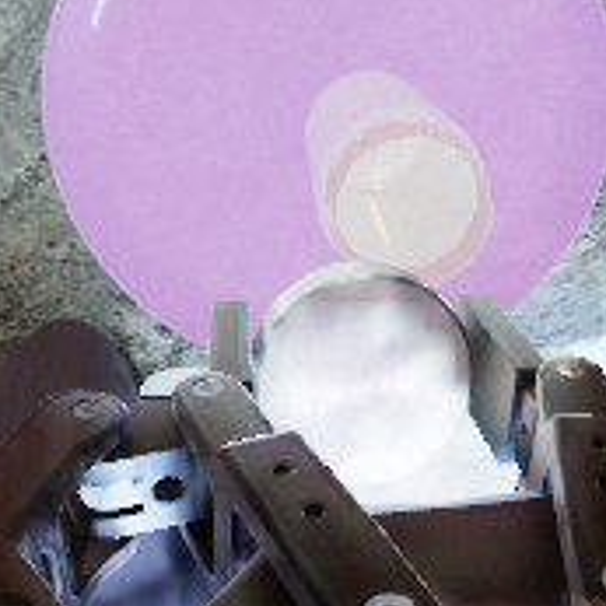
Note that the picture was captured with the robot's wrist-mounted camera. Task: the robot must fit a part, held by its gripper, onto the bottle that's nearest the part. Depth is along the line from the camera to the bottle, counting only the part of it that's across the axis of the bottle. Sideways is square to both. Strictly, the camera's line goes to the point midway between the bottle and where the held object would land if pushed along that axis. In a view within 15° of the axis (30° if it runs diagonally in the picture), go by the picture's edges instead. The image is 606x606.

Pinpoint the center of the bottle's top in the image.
(412, 212)

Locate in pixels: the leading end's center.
(355, 364)

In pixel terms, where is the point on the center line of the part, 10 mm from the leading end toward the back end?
(363, 379)

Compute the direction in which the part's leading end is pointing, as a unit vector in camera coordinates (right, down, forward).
[0.01, -0.13, 0.99]

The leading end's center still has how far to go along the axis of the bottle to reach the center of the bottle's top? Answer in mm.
22.4 mm

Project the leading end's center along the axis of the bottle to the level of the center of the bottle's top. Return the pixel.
(347, 319)

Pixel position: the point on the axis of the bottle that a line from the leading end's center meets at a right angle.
(430, 246)

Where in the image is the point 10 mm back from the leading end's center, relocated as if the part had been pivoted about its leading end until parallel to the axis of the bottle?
(359, 388)

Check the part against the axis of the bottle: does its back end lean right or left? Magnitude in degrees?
Right, 7°

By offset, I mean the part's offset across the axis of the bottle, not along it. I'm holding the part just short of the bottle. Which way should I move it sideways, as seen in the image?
Right.

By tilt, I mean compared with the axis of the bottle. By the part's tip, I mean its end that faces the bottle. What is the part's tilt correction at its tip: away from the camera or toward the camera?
The tip needs 9° toward the camera.

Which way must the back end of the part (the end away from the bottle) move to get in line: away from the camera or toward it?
Away from the camera

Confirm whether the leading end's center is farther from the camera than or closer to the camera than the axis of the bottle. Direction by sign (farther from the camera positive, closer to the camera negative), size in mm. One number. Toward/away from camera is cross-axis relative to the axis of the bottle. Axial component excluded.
20.1

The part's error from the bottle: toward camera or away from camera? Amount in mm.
Away from camera, 20.1 mm.

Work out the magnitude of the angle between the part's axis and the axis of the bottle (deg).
12°
